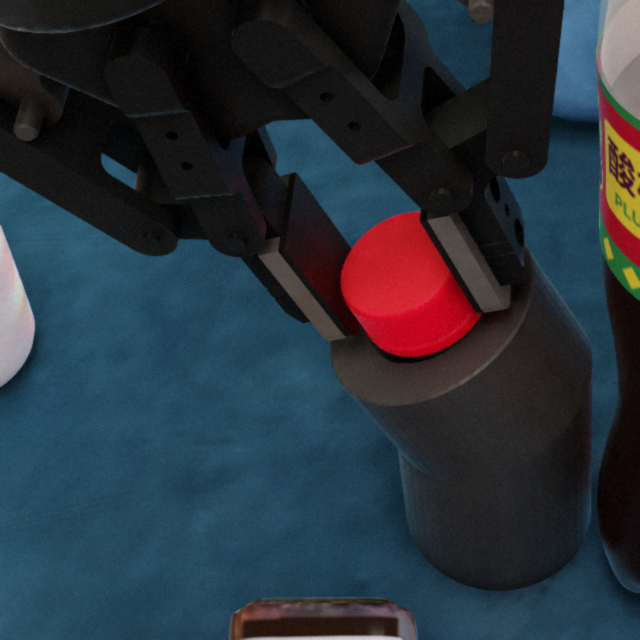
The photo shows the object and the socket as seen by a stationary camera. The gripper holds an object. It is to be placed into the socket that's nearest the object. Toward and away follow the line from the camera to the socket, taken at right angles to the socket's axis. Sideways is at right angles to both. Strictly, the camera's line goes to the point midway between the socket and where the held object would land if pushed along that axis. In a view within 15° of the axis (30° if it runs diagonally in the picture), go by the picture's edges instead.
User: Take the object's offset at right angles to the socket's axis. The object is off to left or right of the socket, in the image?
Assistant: Right

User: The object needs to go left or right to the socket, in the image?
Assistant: Left

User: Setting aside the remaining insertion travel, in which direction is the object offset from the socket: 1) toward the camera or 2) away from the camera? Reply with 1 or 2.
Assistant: 1

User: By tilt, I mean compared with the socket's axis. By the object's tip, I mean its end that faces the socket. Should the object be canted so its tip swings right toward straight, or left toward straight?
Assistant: Right

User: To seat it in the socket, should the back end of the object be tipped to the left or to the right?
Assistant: left

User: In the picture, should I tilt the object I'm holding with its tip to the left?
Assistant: No

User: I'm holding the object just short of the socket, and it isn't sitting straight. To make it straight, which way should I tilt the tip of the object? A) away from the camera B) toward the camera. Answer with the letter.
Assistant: B

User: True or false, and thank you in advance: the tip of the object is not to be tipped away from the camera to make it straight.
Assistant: True

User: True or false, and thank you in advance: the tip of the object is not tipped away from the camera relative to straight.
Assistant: False
